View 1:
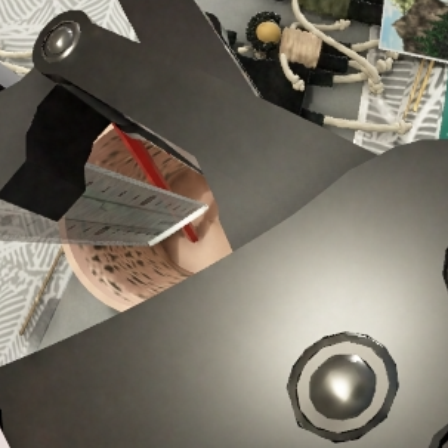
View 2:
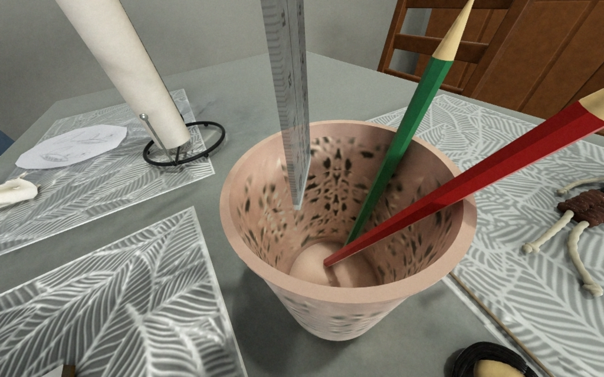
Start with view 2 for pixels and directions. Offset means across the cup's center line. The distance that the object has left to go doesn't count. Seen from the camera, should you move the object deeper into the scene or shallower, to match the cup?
Deeper
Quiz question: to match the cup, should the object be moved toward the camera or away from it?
Away from it
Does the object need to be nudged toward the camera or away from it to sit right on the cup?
Away from it
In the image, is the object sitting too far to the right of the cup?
No
